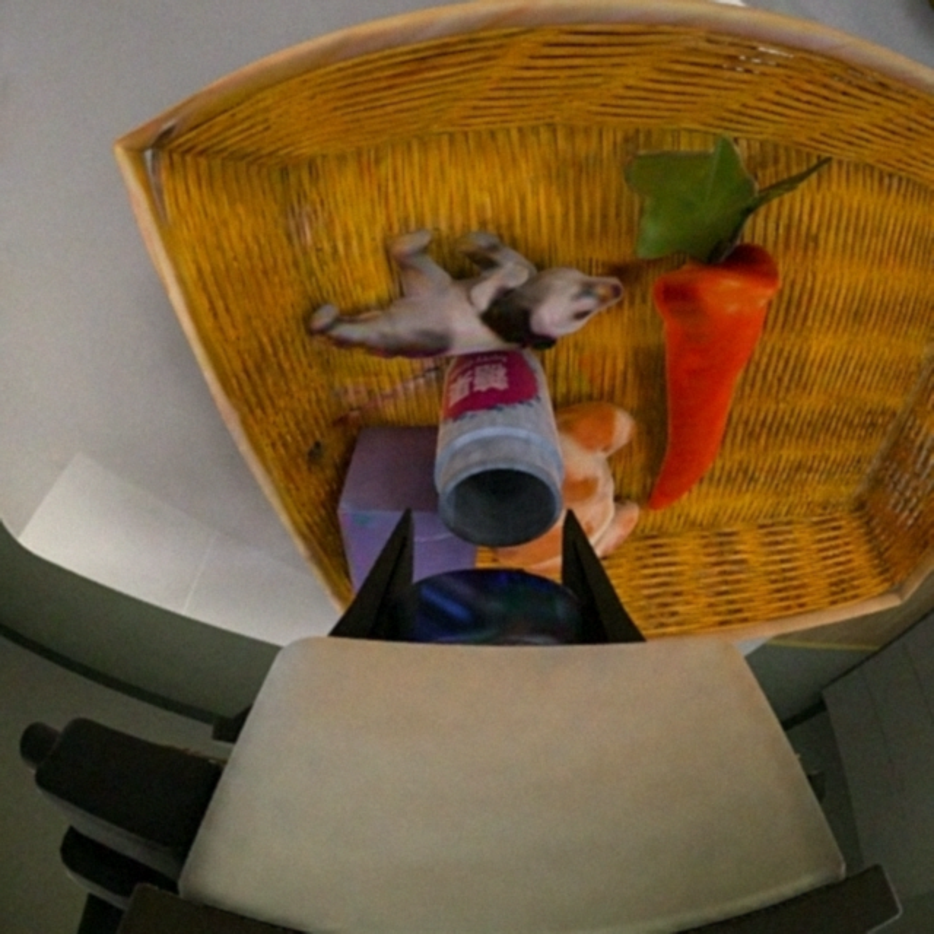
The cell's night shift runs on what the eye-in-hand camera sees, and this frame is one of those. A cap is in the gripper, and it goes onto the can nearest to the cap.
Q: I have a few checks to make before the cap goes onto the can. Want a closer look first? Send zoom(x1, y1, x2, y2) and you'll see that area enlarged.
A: zoom(380, 450, 720, 790)
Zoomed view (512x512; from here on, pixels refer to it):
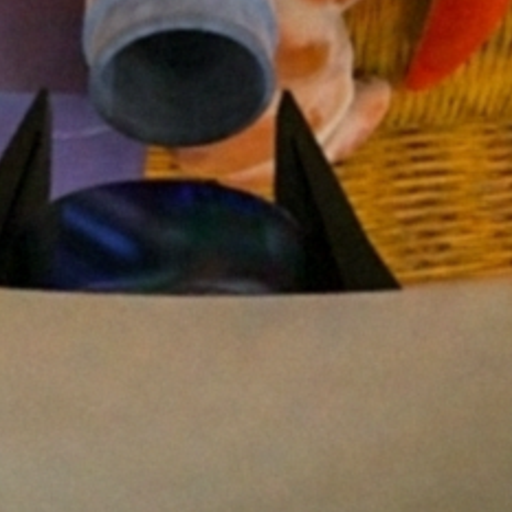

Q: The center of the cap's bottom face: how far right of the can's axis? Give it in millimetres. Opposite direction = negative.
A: -5

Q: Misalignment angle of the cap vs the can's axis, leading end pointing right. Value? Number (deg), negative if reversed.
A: +1

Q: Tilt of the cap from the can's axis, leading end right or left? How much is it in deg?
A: right, 1 degree

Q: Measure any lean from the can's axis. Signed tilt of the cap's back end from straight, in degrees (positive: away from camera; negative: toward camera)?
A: +4°

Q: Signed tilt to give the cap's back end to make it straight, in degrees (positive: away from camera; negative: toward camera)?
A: -4°
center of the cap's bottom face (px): (162, 248)
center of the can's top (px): (182, 90)
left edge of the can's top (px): (88, 92)
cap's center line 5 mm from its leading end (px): (162, 273)
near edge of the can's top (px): (181, 19)
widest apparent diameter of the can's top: 188 px
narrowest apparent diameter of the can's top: 127 px
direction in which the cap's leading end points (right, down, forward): [0.04, -0.73, 0.68]
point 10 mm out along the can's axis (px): (184, 126)
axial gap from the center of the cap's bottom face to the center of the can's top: 39 mm
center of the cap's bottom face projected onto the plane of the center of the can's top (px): (161, 88)
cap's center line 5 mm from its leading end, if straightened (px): (162, 272)
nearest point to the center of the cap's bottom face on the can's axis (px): (188, 249)
